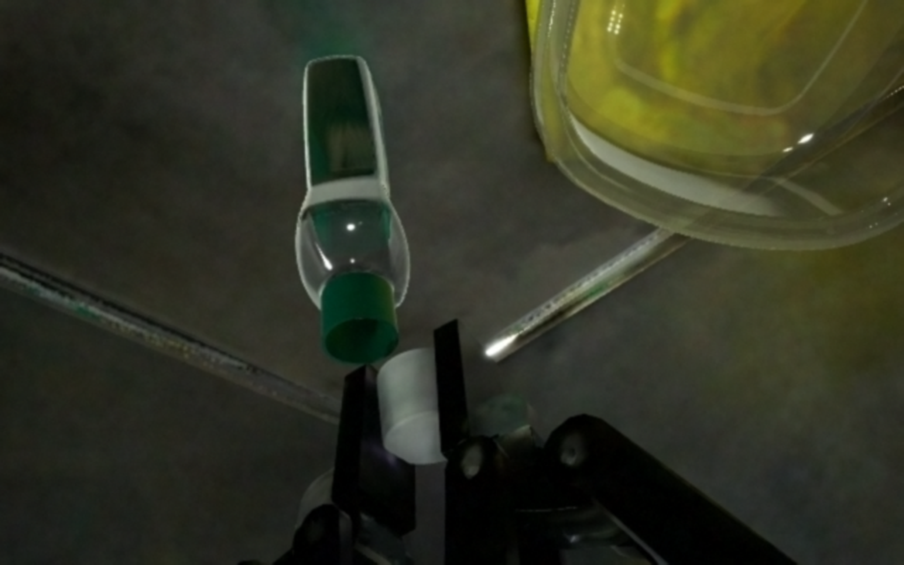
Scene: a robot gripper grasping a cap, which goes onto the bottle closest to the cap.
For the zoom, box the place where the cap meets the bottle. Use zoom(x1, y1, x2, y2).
zoom(250, 210, 590, 550)
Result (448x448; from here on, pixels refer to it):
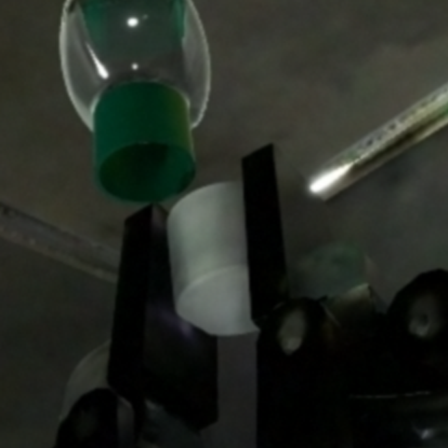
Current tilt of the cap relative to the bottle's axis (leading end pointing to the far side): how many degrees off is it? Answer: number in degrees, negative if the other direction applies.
1
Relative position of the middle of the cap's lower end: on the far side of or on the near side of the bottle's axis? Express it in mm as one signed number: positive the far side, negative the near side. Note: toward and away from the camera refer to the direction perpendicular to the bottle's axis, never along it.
2.6
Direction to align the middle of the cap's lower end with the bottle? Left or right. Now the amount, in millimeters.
14.6 mm left
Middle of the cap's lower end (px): [225, 219]
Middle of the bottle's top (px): [145, 173]
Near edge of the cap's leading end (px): [223, 181]
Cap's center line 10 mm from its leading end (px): [232, 262]
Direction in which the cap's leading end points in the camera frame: [-0.17, -0.69, 0.71]
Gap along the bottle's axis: 11.8 mm
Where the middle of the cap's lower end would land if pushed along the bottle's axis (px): [218, 172]
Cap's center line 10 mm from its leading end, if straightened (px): [232, 262]
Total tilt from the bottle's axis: 1 degree
